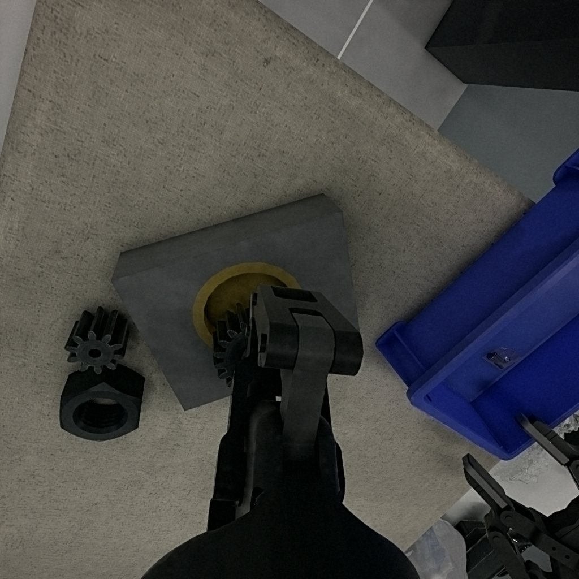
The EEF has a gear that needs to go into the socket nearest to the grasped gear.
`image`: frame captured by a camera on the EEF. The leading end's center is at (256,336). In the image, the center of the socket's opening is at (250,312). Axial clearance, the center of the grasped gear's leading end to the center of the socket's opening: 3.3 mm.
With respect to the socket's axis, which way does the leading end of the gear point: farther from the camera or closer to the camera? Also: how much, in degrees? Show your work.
If it were straight, the gear would be seen about 38° from end-on
It's seen about 35° from end-on
Its back end leans 38 - 35 = 3° closer to the camera, so its leading end points farther from the camera
=> 3 deg farther

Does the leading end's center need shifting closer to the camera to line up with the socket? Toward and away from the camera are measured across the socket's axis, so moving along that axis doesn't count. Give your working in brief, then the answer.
Leading end at (256,336), socket at (250,312)
Gap along the axis ≈ 3.3 mm
Pushed straight in, it lands at (256,333)
Its miss has a component of 21.0 px farther from the camera
Scale that way ≈ 1.42 px/mm
Offset = 21.0 / 1.42 = 14.8 mm
=> Yes
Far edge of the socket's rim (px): (259,347)
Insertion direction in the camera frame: [-0.23, -0.50, 0.83]
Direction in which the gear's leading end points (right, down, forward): [-0.22, -0.44, 0.87]
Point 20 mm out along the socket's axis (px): (256,334)
